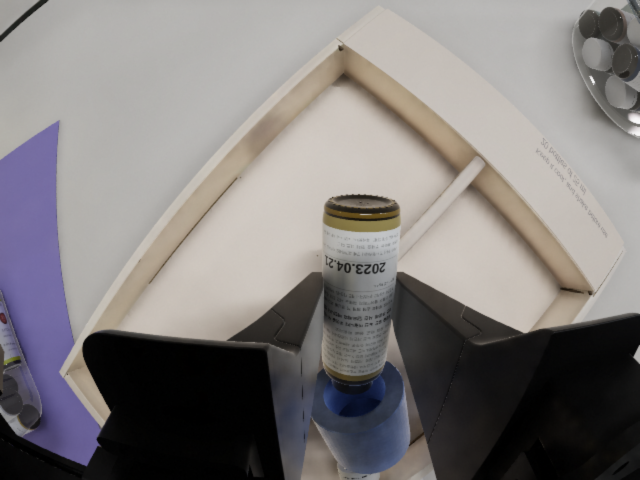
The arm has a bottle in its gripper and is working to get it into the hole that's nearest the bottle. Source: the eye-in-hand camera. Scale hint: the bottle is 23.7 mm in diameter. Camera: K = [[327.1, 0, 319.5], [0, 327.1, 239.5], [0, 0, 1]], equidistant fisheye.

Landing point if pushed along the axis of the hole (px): (353, 385)
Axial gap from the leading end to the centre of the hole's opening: 4 mm
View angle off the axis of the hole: 36°
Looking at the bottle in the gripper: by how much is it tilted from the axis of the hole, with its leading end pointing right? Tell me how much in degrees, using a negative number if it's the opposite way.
-16
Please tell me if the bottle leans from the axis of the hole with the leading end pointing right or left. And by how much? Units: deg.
16° left
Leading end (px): (352, 380)
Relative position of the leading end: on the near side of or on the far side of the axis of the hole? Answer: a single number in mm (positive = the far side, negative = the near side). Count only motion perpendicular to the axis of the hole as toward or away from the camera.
3
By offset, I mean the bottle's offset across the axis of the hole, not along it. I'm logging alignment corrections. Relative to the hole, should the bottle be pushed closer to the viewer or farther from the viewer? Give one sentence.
It should be pushed closer to the viewer.
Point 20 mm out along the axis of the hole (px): (343, 359)
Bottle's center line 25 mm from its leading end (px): (355, 328)
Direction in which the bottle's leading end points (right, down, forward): [0.00, 0.95, 0.32]
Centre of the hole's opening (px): (354, 390)
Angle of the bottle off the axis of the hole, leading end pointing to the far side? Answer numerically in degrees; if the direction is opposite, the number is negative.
-6
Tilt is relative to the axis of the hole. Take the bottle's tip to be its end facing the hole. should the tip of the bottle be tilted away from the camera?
yes
